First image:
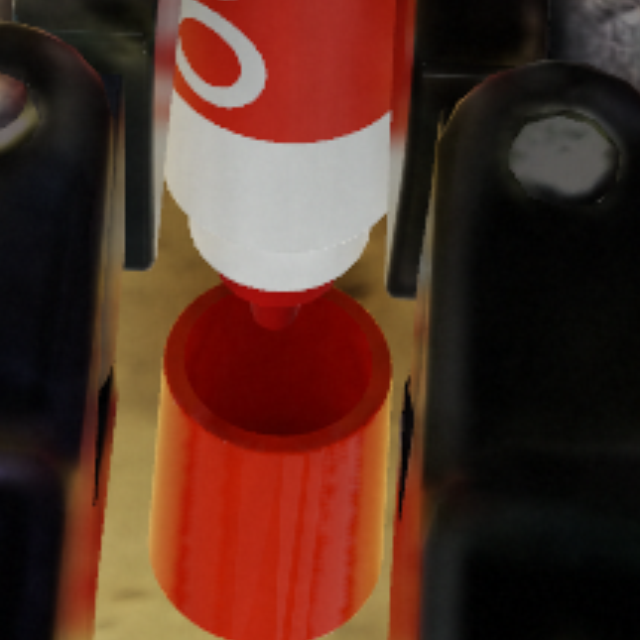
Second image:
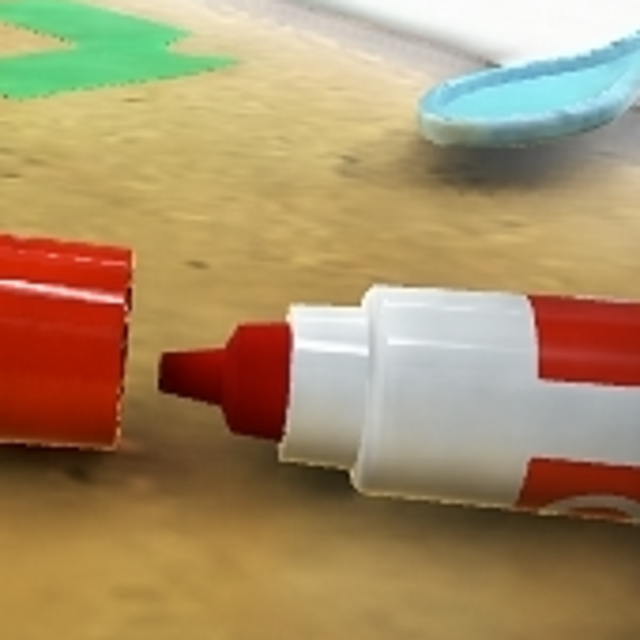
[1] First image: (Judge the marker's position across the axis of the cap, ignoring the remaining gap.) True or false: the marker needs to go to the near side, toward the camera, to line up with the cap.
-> True
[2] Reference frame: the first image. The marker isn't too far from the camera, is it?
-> Yes, it is.
